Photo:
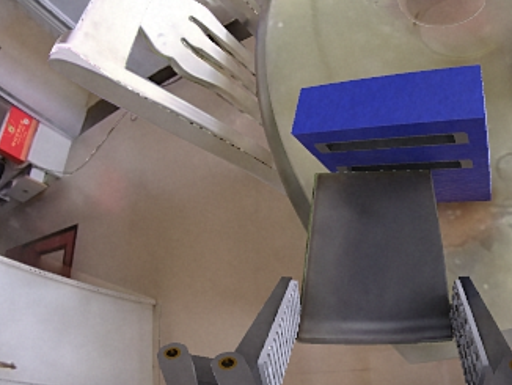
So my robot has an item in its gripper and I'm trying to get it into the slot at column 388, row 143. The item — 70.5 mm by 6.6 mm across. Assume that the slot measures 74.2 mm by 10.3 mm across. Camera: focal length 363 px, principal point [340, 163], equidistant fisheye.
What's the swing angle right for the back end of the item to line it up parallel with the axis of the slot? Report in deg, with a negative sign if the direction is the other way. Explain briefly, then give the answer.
Leading end at [372, 173]
50 mm back along its center line: [374, 243]
If it were straight, that would be at [364, 254]
The difference has a component of 8.9 px right
At about 1.84 px/mm, that's 8.9 / 1.84 = 4.8 mm
Its back end leans asin(4.8 / 50) = 6° that way, so its leading end points left
Answer: -6
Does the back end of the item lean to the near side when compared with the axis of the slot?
yes
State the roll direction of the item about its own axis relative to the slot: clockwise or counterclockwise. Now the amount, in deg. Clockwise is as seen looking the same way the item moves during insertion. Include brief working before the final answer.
Across its leading end, its midline runs from [315, 175] to [430, 171]
Matched to the slot, that would run from [319, 185] to [429, 160]
So it's rolled about 16° clockwise
Answer: clockwise, 16°
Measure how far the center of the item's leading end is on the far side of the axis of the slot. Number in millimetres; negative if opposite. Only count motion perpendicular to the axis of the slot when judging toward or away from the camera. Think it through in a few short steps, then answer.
Leading end at [372, 173], slot at [388, 143]
Gap along the axis ≈ 8.3 mm
Pushed straight in, it lands at [374, 161]
Its miss has a component of 19.1 px to the far side
Scale that way ≈ 0.75 px/mm
Offset = 19.1 / 0.75 = 25.5 mm
Answer: 25.5
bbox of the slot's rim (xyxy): [324, 133, 455, 151]
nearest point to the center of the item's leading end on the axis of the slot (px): [387, 156]
